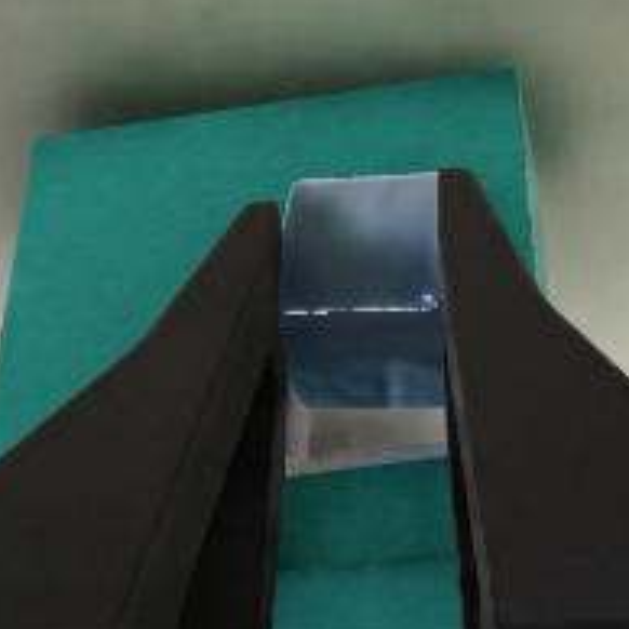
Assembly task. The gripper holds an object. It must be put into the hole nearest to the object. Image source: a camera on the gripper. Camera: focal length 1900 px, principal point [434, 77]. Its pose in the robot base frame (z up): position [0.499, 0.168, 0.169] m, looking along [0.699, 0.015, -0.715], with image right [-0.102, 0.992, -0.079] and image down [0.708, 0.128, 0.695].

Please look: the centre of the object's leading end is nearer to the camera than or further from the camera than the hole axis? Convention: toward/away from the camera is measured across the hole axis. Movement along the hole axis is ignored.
Nearer

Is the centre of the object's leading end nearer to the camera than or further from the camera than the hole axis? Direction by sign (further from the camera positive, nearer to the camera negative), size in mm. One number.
-2

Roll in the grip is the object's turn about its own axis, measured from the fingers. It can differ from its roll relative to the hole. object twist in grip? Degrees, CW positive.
+6°

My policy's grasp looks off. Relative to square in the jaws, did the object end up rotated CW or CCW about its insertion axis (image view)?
CW

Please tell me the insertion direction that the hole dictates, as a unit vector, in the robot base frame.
[0.96, 0.27, 0.00]

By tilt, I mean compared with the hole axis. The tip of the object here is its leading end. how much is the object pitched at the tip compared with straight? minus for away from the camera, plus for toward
-5°

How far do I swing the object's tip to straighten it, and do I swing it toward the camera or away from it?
5°, toward the camera

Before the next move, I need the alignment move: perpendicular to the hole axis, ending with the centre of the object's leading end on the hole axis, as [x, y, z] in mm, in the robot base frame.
[0.7, -2.5, -1.3]

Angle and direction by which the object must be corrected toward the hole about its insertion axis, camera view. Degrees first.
8° counterclockwise

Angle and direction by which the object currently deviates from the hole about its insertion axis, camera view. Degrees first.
8° clockwise

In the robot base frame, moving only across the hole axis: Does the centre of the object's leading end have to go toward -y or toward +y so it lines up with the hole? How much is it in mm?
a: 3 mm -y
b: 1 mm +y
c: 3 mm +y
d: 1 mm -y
a
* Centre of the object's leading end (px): [393, 341]
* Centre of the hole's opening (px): [380, 369]
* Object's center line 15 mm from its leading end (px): [365, 257]
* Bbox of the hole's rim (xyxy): [281, 282, 483, 461]
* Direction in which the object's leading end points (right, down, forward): [0.16, 0.65, 0.74]
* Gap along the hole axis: 6 mm
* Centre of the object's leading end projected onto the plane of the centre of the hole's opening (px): [403, 377]
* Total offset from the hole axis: 3 mm
